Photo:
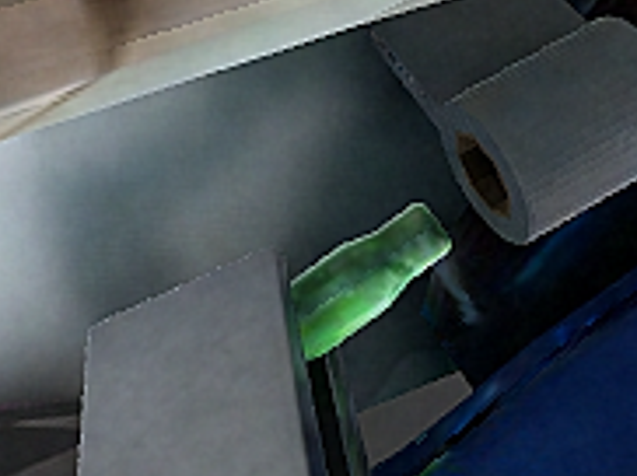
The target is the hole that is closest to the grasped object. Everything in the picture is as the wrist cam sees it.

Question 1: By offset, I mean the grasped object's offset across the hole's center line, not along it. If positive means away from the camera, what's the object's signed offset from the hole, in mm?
+9 mm
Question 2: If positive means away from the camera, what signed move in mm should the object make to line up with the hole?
-9 mm
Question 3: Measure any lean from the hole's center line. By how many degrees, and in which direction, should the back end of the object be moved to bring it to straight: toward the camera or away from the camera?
10°, toward the camera
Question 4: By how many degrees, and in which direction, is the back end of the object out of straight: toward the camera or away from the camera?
10°, away from the camera
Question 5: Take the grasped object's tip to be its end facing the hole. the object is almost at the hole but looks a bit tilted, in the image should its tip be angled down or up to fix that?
its tip should be angled down.
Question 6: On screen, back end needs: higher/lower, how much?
Higher, 7°
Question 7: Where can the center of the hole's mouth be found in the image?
(482, 174)
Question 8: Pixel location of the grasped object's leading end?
(436, 223)
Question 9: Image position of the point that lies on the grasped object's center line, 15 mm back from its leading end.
(351, 286)
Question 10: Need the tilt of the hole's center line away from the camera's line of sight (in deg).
71°
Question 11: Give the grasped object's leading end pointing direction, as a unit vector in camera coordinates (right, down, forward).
[0.81, -0.59, -0.02]
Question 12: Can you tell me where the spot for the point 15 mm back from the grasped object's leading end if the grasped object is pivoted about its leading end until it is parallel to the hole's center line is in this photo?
(345, 275)
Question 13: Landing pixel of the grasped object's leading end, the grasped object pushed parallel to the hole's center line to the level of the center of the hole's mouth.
(474, 202)
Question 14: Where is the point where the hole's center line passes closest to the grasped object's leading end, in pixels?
(442, 197)
